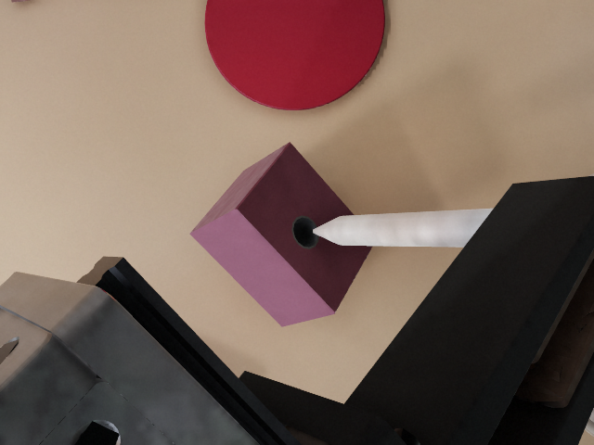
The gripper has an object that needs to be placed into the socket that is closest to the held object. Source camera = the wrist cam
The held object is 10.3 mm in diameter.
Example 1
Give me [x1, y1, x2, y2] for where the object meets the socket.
[260, 150, 390, 280]
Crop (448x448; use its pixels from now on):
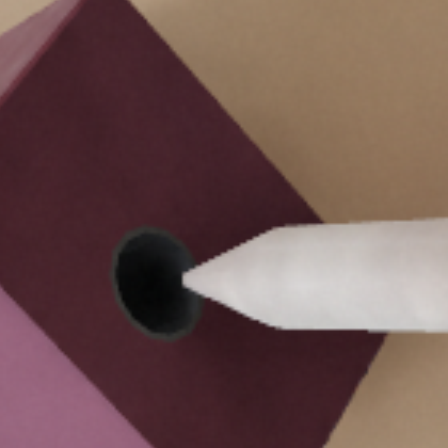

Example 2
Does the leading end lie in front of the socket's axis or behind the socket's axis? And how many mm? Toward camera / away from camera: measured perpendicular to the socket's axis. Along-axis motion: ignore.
3.0 mm behind

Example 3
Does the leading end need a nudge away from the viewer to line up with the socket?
no

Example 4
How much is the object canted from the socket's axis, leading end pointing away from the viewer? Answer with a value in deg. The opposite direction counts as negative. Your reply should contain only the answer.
9

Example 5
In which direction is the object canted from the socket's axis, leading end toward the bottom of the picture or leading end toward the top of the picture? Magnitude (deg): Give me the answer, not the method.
12° up

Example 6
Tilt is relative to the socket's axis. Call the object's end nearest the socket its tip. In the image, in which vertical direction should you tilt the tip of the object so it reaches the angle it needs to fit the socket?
Down

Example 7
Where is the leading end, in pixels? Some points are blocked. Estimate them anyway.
(185, 279)

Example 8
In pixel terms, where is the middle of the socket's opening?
(158, 283)

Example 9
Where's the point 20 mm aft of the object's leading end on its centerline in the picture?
(303, 277)

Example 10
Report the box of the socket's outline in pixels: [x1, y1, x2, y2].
[116, 233, 198, 334]

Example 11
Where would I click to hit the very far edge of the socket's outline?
(194, 268)

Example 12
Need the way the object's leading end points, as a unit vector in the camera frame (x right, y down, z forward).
[-0.56, 0.02, 0.83]

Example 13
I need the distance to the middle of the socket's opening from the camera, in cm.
22.4 cm

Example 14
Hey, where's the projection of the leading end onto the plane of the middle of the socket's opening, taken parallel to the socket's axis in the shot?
(180, 281)

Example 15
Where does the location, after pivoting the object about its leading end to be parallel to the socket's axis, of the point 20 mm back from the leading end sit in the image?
(310, 227)
